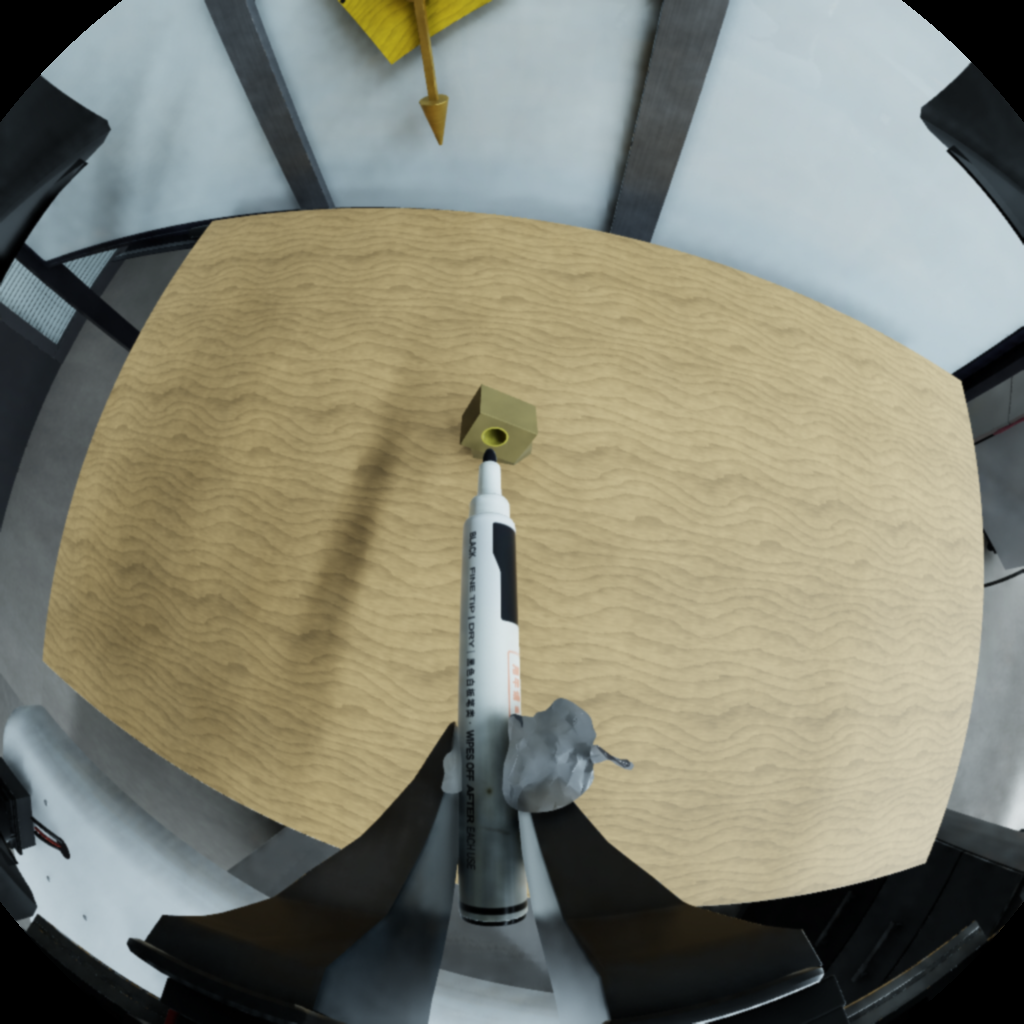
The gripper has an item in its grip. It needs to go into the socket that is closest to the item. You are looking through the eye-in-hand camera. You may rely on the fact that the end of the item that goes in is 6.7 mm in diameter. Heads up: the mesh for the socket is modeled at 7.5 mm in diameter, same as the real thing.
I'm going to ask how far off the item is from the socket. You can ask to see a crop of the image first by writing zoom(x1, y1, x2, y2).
zoom(420, 420, 550, 550)
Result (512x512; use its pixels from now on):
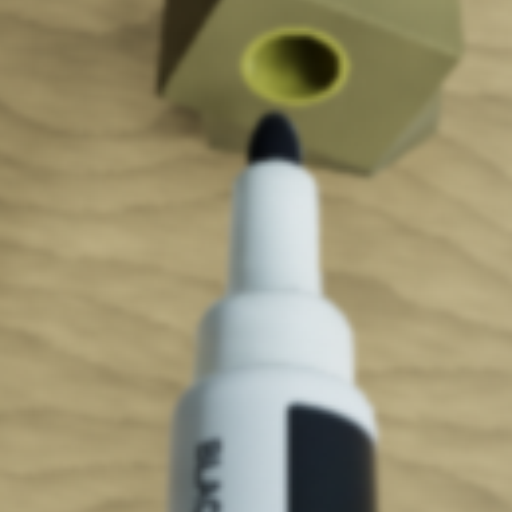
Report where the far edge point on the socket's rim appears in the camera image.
(294, 99)
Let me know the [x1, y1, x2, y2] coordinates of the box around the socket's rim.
[249, 34, 340, 99]
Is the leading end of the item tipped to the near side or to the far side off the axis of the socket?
Near side
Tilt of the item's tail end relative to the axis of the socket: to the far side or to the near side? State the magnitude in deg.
5° to the far side
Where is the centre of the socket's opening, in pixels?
(295, 67)
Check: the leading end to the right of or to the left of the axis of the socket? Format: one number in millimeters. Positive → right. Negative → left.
-1.6
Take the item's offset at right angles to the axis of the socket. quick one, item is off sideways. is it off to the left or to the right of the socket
to the left
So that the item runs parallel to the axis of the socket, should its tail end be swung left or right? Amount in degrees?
0°
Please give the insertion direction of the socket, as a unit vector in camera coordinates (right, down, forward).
[-0.02, -0.81, 0.59]
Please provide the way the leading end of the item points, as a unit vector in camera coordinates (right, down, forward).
[-0.02, -0.85, 0.53]
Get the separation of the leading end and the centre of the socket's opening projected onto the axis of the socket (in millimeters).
5.9
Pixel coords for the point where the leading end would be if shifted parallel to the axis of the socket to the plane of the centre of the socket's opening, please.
(276, 64)
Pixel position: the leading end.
(275, 115)
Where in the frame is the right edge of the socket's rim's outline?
(340, 67)
